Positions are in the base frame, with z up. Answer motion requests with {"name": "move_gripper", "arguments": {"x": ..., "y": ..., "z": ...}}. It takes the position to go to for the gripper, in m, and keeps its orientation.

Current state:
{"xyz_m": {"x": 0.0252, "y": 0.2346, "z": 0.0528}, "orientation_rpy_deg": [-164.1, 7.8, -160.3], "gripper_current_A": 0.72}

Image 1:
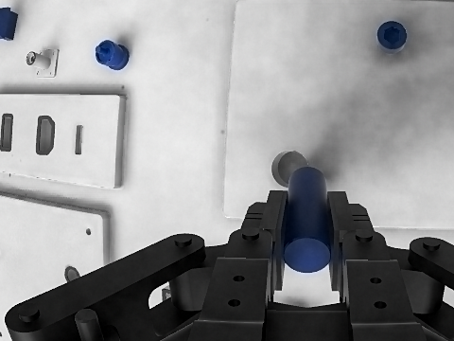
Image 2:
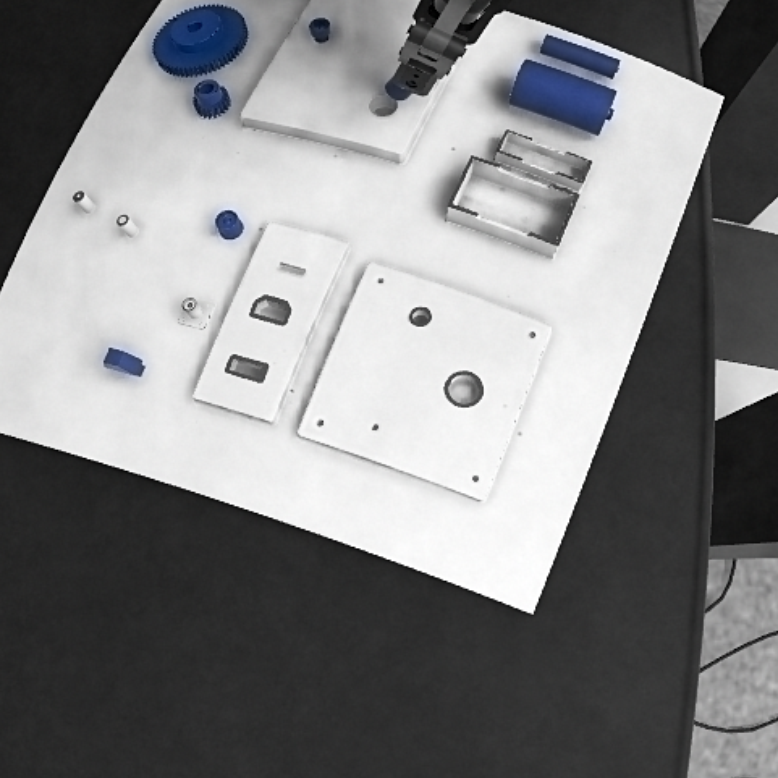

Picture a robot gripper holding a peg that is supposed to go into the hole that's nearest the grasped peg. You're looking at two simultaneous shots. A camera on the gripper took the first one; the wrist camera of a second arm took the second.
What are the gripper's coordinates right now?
{"x": 0.0252, "y": 0.2346, "z": 0.0528}

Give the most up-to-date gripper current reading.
0.72 A
